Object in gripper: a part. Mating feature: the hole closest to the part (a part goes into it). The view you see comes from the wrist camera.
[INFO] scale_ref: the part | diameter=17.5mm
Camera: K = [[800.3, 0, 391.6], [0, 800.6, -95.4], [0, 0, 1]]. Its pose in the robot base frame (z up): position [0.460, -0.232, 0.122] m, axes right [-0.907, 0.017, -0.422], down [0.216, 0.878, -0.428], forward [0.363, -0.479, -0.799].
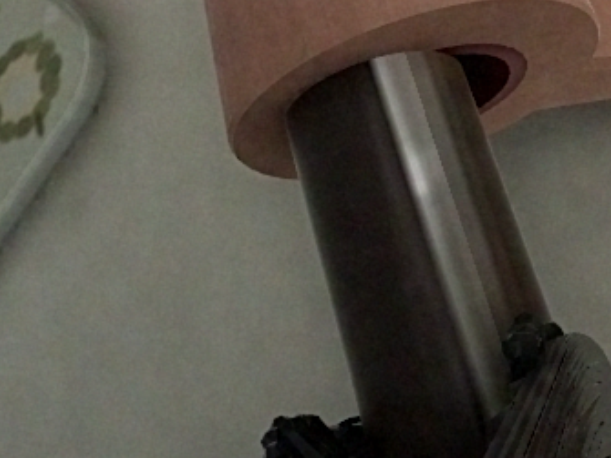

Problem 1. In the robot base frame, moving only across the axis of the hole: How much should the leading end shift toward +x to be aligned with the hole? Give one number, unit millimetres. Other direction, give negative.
-2.3
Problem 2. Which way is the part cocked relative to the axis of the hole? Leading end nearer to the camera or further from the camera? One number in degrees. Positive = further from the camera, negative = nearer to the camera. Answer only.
0
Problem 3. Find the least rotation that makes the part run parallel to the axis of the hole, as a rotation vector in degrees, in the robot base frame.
[0, 0, -1]
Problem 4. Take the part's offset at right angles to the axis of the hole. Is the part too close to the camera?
Yes.
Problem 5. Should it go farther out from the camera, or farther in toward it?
Farther out from the camera, 5.1 mm.
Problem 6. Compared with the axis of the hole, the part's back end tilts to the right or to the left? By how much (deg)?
Right, 1 degree
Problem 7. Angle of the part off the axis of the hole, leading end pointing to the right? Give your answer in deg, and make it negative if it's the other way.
-1
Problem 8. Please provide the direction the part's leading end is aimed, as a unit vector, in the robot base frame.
[0.31, -0.95, 0.00]
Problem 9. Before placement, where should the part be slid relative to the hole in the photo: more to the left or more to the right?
It should be slid more to the right.
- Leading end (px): (375,99)
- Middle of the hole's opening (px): (421,101)
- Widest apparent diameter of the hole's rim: 187 px
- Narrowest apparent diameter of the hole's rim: 68 px
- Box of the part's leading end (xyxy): [284, 51, 461, 141]
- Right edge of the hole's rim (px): (510,72)
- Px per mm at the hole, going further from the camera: 3.6
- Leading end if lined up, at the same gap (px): (422,103)
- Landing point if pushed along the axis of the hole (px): (374,96)
